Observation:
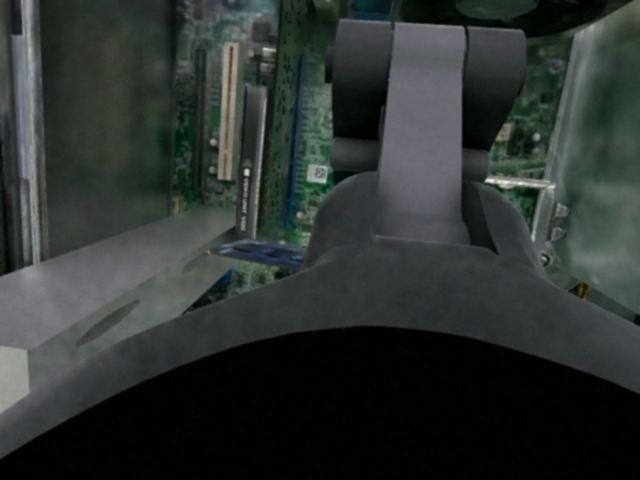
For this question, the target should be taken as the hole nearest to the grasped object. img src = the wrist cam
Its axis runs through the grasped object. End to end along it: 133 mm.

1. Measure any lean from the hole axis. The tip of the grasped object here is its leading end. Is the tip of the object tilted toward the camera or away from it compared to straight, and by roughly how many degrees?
Away from the camera, 16°

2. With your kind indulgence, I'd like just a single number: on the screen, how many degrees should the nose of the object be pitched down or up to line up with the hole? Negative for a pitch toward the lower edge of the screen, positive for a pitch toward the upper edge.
-3°

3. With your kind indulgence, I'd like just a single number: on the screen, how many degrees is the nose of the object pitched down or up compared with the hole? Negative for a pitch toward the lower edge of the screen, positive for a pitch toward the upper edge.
+3°

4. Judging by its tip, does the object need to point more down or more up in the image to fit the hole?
down

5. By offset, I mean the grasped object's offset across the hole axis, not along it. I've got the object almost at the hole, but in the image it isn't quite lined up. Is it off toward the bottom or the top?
top

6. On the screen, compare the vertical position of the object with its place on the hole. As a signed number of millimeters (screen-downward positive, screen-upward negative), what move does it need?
+9.3 mm
